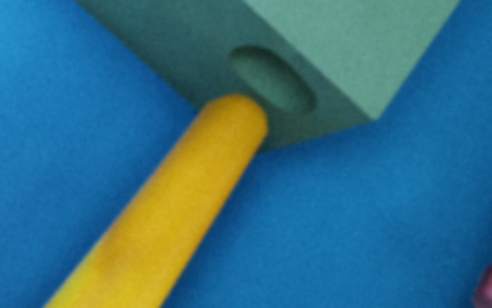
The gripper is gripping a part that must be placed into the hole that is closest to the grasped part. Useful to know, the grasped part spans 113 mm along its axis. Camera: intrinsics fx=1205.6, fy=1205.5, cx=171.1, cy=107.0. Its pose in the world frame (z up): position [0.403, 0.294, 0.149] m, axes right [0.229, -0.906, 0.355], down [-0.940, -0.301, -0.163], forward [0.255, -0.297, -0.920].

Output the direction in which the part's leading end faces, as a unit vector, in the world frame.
[0.91, -0.41, -0.02]
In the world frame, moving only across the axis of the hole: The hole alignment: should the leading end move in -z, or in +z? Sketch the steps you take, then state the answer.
Move right ≈ 0.4 mm, along [-0.39, -0.89, 0.23]
Move away from the camera ≈ -8.1 mm, along [-0.09, -0.21, -0.97]
z: 0.4 × 0.23 + -8.1 × -0.97 = 7.9 mm
=> +z
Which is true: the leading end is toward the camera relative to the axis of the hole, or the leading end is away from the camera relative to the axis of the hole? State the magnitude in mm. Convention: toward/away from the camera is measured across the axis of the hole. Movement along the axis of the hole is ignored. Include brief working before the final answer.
Leading end at (246, 107), hole at (272, 79)
Gap along the axis ≈ 1.1 mm
Pushed straight in, it lands at (251, 100)
Its miss has a component of 29.7 px away from the camera
Scale that way ≈ 3.69 px/mm
Offset = 29.7 / 3.69 = 8.0 mm
=> Away, 8.0 mm
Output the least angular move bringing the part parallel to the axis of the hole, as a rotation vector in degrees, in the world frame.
[0, -1, 0]
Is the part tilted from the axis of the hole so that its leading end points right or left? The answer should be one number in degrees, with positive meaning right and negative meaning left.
0
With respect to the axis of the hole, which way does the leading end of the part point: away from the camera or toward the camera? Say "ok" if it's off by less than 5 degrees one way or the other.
ok
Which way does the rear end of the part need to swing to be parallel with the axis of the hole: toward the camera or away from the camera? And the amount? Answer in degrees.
Away, 1 degree
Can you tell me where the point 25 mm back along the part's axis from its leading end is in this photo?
(116, 282)
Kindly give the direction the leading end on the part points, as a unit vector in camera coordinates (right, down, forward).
[0.57, -0.73, 0.37]
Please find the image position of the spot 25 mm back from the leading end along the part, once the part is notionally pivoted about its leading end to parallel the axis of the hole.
(115, 283)
